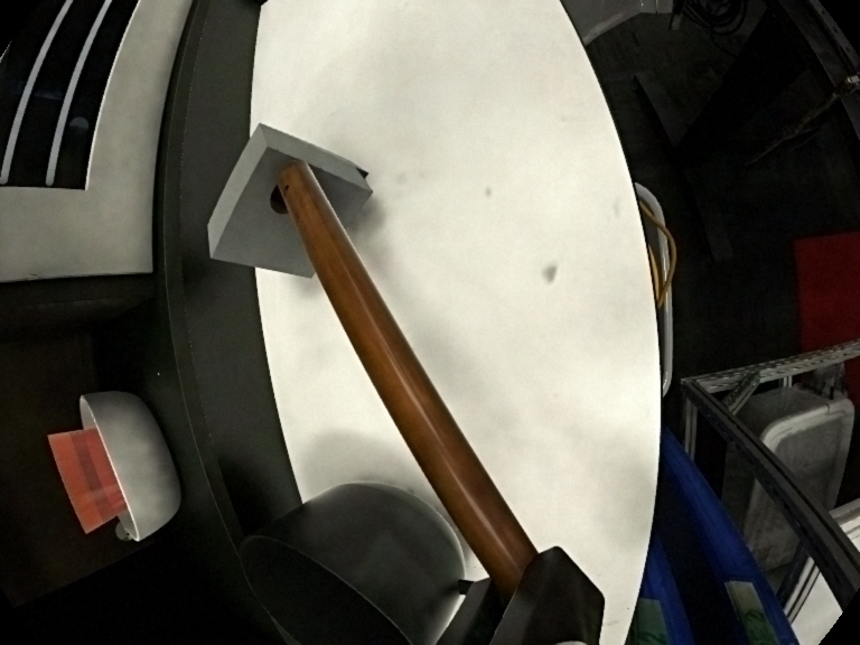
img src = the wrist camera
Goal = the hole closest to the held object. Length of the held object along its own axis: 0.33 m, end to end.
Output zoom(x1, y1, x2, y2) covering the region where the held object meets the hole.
zoom(180, 60, 370, 250)
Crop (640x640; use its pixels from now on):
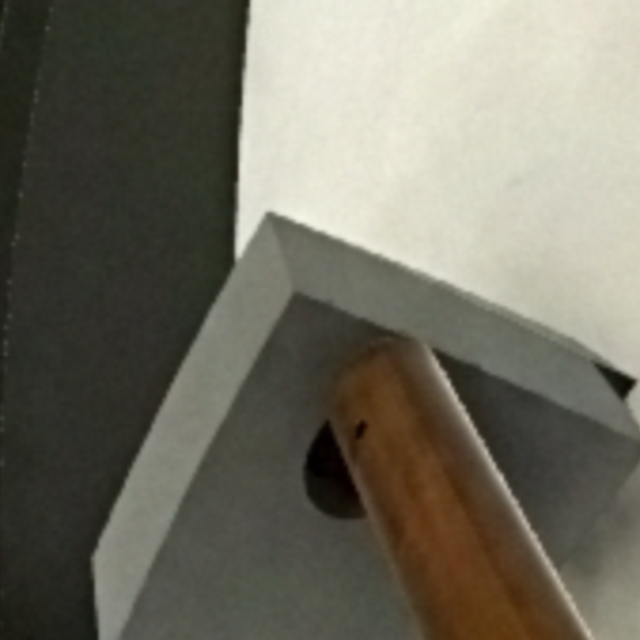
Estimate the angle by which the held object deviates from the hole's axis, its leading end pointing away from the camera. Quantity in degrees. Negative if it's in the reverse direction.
0
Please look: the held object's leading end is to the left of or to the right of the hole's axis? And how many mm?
right, 4.3 mm
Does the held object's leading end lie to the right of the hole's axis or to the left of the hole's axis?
right
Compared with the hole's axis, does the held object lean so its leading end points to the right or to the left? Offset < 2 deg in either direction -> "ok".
ok
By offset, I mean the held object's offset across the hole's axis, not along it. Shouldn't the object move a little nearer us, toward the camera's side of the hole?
No
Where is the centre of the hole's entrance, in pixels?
(371, 454)
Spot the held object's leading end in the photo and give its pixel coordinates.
(378, 384)
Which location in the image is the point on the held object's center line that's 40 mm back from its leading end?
(466, 561)
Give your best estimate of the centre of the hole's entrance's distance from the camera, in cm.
16.3 cm
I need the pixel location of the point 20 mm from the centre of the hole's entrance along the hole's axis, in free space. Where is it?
(405, 538)
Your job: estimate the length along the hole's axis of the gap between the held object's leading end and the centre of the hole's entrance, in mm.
1.4 mm
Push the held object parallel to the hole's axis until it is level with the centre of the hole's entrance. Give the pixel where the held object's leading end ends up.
(376, 379)
